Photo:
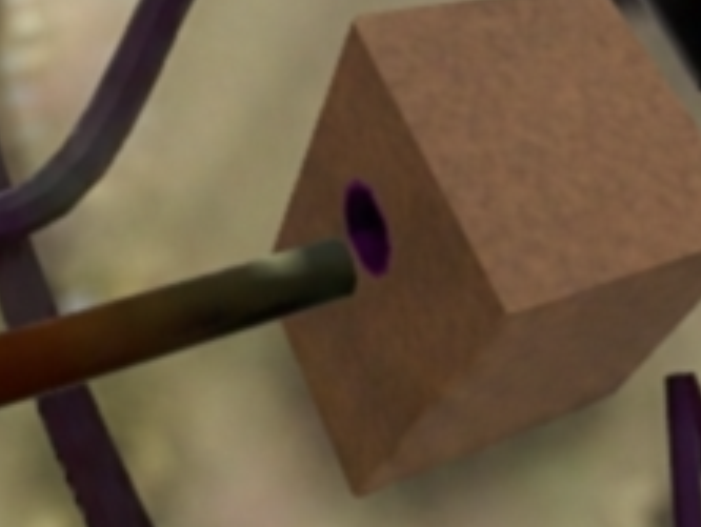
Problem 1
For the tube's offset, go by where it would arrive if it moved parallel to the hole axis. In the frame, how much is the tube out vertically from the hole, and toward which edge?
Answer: 3 mm, toward the bottom edge

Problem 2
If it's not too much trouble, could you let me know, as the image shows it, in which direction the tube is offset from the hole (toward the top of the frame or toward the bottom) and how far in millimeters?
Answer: Toward the bottom of the frame, 3 mm

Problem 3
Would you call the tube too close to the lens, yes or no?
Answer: Yes

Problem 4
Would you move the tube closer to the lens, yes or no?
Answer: No

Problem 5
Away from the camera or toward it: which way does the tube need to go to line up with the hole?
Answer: away
